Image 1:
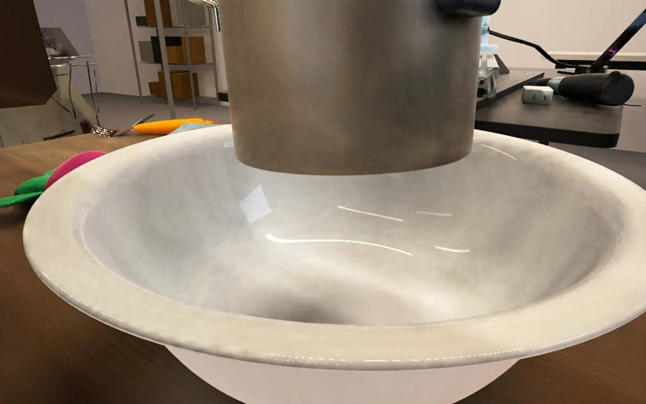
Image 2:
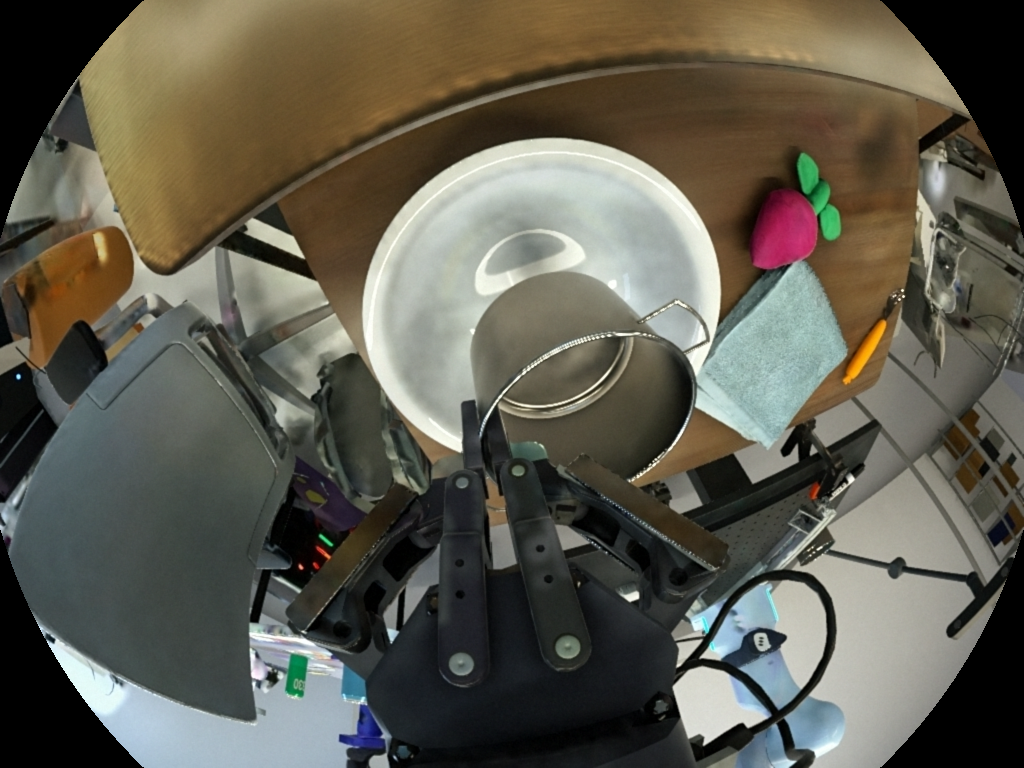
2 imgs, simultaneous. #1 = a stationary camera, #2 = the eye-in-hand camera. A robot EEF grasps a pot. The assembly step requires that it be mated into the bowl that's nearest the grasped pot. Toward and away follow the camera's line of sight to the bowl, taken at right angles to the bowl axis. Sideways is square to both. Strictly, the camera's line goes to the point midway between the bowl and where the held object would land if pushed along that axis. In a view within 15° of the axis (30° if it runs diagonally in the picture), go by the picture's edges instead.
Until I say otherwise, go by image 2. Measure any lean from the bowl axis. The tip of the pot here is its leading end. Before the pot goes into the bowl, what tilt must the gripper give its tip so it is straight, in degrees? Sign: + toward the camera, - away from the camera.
-3°
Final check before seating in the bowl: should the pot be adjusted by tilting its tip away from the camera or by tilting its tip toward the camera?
It should be adjusted by tilting its tip 3° away from the camera.
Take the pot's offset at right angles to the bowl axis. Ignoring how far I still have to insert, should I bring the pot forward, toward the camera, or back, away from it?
I should bring it forward.
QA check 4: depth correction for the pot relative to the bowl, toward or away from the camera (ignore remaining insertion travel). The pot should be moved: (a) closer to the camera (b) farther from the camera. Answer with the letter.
a
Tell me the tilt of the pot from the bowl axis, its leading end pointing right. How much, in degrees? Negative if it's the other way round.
-5
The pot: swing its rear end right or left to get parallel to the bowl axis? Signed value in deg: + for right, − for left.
-5
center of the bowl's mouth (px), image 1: (341, 165)
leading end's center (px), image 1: (351, 150)
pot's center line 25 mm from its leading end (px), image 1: (349, 84)
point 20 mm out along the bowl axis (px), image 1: (342, 115)
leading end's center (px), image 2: (553, 348)
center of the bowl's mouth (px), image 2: (555, 337)
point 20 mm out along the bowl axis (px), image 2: (562, 356)
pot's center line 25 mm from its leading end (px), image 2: (567, 375)
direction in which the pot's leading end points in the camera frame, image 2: [-0.18, -0.60, 0.78]
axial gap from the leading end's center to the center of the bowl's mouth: 6.4 mm
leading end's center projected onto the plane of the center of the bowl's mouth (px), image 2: (551, 342)
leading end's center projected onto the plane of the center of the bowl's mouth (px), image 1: (350, 165)
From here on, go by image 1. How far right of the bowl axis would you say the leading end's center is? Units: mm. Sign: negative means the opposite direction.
3.8
